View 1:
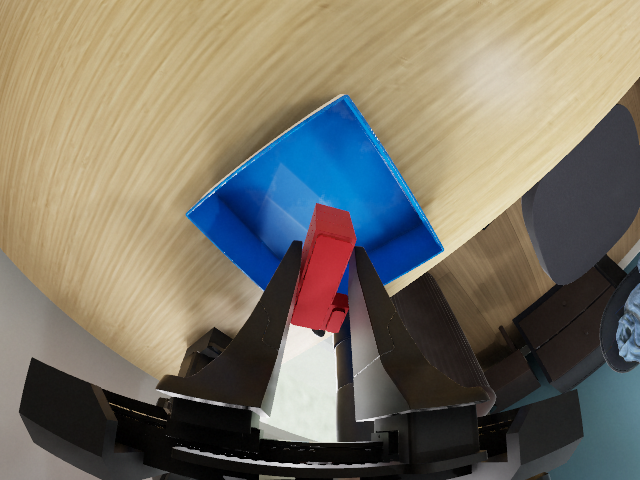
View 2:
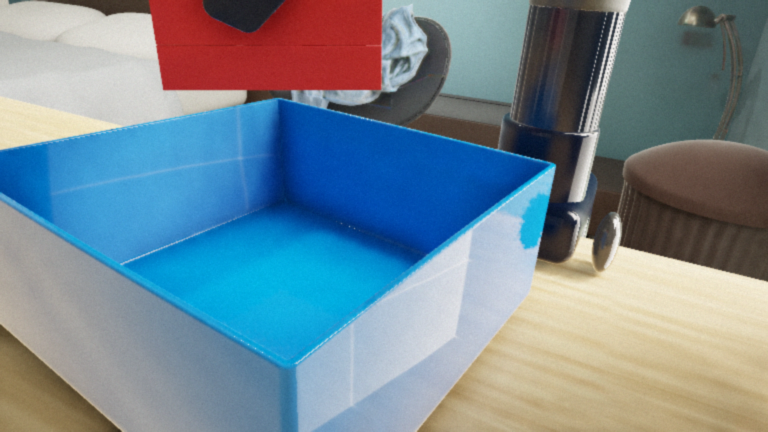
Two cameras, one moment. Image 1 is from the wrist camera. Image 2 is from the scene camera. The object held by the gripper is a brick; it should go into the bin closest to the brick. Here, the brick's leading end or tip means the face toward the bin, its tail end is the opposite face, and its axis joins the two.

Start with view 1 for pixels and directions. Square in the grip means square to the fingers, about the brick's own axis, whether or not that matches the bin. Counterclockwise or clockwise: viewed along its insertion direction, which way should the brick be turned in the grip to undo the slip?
It should be turned counterclockwise in the grip.
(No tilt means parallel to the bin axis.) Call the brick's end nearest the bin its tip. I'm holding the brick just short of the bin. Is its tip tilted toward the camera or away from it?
Away from the camera.
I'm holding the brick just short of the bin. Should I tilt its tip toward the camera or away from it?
Toward the camera.
